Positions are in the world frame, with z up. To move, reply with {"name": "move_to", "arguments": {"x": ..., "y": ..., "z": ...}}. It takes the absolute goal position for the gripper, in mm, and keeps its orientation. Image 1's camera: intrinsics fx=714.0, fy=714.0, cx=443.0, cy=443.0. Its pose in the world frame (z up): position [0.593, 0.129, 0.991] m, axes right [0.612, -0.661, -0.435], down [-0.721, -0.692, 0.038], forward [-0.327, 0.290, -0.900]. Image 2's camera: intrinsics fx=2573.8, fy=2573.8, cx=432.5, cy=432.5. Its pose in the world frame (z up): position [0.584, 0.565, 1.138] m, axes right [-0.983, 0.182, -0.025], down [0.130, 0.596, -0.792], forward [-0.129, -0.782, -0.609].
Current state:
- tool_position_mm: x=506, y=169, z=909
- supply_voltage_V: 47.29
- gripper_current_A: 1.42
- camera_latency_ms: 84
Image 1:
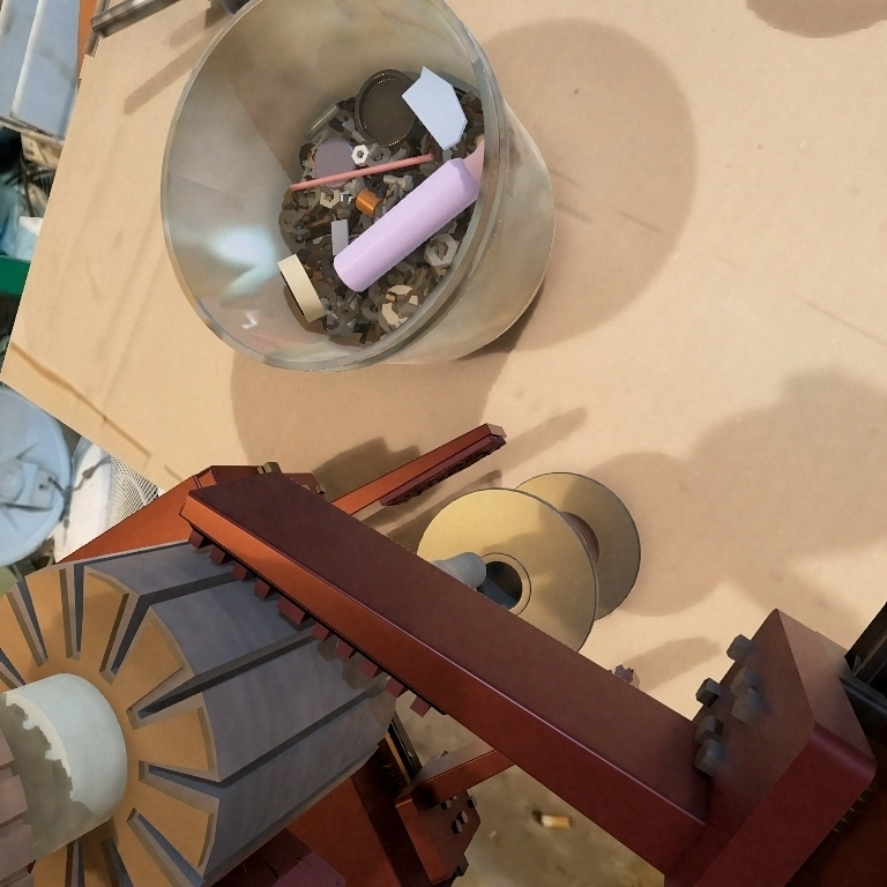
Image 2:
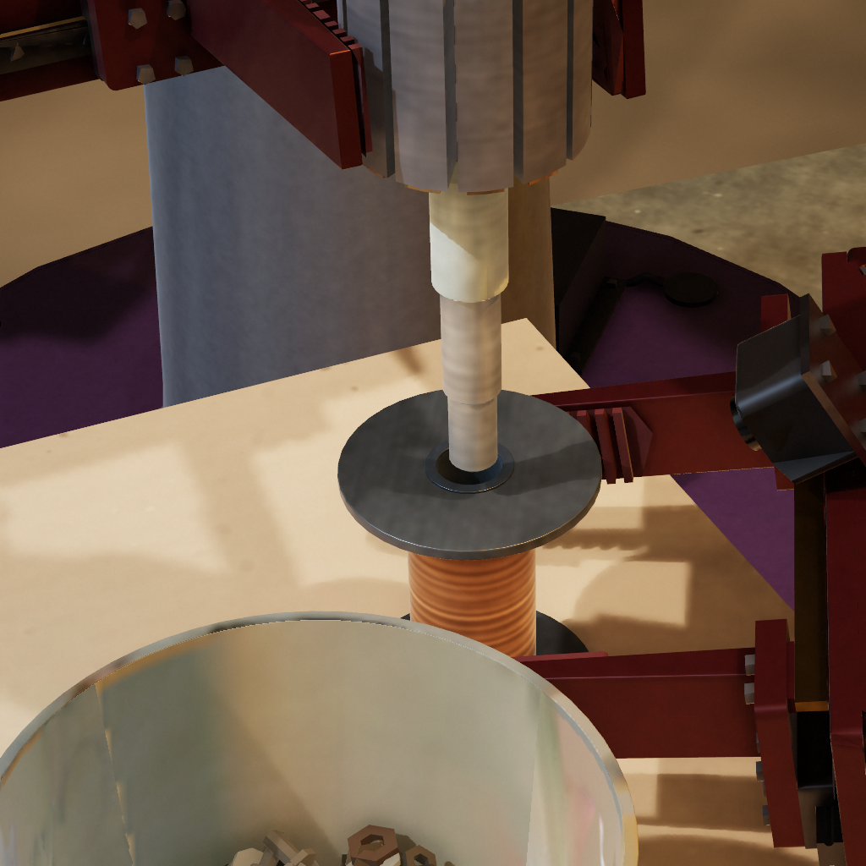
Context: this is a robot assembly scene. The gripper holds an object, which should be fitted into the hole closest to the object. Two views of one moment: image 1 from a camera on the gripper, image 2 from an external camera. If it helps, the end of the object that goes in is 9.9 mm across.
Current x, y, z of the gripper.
x=506, y=169, z=909
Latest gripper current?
1.42 A
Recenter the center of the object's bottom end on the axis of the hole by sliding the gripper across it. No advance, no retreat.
{"name": "move_to", "arguments": {"x": 505, "y": 161, "z": 909}}
